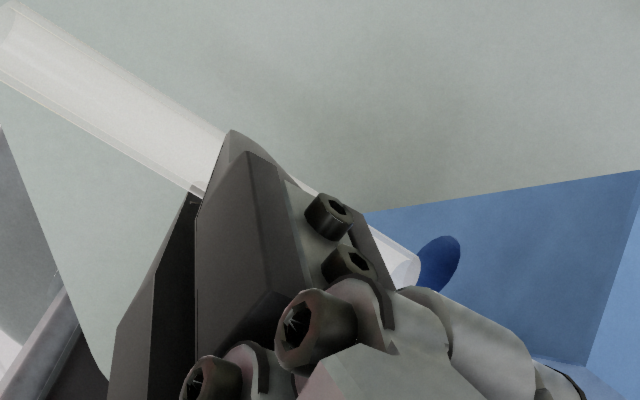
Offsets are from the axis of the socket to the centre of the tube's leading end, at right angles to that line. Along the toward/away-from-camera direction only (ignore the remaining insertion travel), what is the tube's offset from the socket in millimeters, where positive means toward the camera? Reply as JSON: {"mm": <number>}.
{"mm": 4.4}
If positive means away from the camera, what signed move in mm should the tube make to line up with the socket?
+4.4 mm
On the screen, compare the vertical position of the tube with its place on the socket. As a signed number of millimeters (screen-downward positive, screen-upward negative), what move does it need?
-6.1 mm
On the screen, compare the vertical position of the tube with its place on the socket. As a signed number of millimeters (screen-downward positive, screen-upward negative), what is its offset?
+6.1 mm
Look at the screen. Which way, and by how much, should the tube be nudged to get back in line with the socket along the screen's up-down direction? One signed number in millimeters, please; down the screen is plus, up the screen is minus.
-6.1 mm
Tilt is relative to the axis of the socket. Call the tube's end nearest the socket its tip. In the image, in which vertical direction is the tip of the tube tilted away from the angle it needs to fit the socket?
Up
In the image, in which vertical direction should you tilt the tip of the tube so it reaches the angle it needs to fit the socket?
Down
